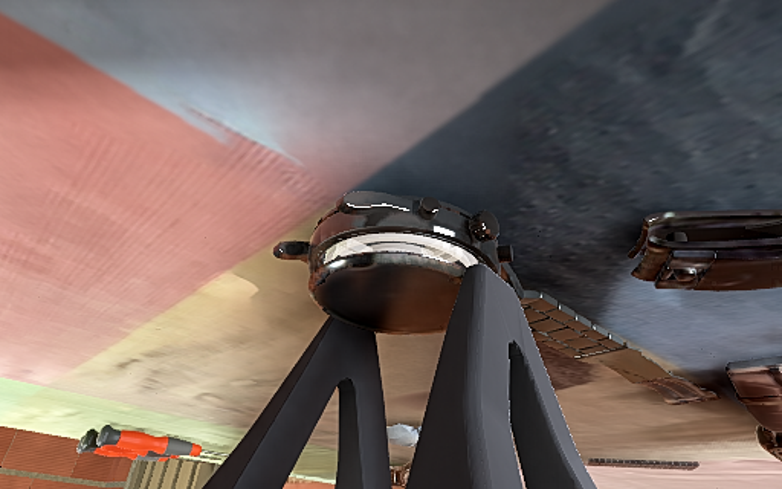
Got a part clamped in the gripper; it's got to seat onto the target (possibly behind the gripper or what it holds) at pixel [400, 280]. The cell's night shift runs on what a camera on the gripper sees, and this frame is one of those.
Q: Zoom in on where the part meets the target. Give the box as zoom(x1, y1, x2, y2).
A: zoom(210, 90, 550, 430)
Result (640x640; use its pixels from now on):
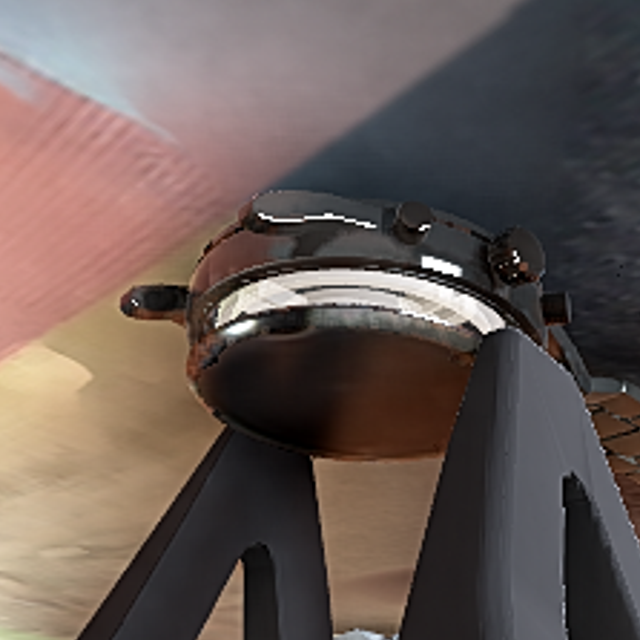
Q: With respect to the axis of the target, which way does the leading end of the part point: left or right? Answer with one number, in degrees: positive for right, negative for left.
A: -1
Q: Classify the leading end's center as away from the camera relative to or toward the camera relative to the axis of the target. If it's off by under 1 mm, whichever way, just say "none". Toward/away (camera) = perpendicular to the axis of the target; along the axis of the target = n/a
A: toward
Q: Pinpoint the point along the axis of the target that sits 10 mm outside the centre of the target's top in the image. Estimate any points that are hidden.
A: (351, 434)
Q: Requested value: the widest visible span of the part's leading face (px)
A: 337 px
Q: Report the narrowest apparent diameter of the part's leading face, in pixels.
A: 150 px
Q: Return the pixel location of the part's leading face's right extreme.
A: (522, 399)
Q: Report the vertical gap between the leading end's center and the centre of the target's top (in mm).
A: 5 mm
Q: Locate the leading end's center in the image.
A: (355, 384)
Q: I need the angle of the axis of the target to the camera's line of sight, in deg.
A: 63 degrees
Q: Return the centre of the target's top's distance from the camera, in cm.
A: 11.2 cm
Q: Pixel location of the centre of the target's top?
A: (358, 358)
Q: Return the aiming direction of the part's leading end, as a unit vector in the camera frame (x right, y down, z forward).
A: [0.08, -0.85, 0.52]
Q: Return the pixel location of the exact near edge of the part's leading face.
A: (363, 298)
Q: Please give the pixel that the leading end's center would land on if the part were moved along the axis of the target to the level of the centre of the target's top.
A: (359, 343)
